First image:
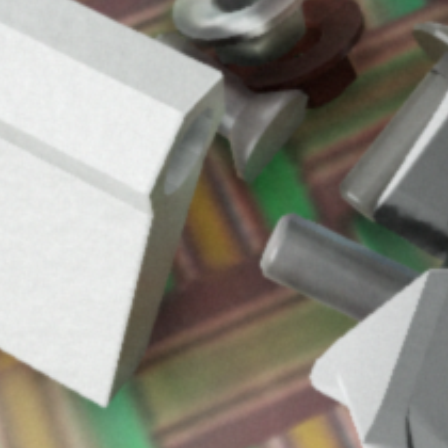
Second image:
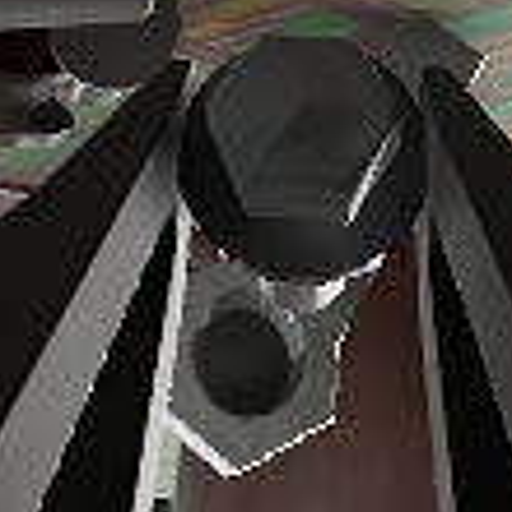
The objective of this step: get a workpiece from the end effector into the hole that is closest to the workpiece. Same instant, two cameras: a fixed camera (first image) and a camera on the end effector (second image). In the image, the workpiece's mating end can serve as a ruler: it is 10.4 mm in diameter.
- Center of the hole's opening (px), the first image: (189, 151)
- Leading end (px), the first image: (271, 240)
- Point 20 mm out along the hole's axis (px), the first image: (308, 211)
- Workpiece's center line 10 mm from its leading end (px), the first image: (332, 269)
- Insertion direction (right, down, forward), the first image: [-0.88, -0.41, 0.25]
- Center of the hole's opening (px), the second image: (249, 349)
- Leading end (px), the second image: (300, 269)
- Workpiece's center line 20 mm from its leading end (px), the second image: (302, 185)
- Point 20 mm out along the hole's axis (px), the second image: (261, 330)
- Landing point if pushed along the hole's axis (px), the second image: (287, 290)
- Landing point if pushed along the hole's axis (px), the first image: (177, 192)
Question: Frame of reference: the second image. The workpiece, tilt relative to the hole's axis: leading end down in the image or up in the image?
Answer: Down
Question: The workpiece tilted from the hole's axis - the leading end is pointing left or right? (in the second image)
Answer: Right
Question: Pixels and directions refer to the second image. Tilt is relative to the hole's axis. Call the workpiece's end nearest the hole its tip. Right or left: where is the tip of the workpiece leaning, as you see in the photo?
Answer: right
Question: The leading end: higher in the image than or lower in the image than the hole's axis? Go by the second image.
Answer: Higher
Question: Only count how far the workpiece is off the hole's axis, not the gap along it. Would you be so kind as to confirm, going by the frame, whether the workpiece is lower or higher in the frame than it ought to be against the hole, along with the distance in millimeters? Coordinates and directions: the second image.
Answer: Higher, 7 mm
